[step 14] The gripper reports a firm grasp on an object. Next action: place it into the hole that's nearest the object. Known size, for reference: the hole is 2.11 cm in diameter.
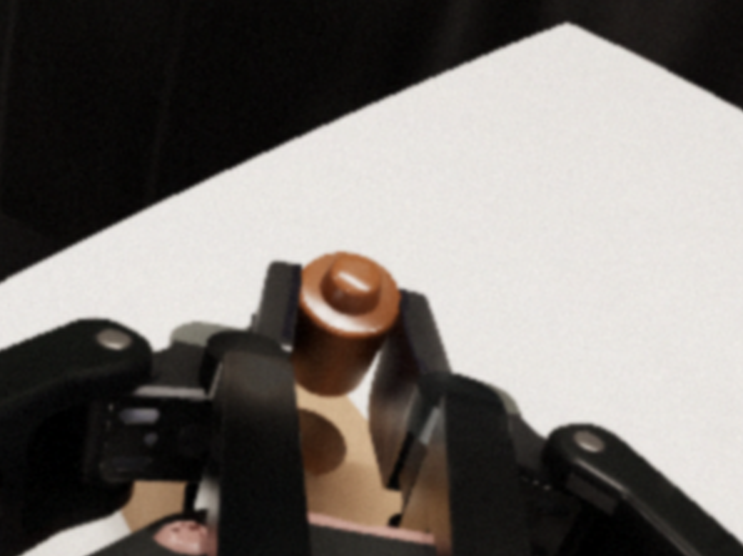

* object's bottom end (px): (326, 362)
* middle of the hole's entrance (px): (300, 440)
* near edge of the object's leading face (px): (314, 396)
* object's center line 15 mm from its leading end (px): (340, 320)
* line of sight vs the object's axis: 34°
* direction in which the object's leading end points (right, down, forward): [-0.17, 0.55, 0.82]
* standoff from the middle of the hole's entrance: 23 mm
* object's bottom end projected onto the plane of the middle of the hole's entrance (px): (299, 440)

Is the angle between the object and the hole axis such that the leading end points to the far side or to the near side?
far side

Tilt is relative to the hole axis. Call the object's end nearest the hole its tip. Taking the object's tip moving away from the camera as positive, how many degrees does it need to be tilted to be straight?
-17°

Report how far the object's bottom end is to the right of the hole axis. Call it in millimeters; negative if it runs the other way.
0
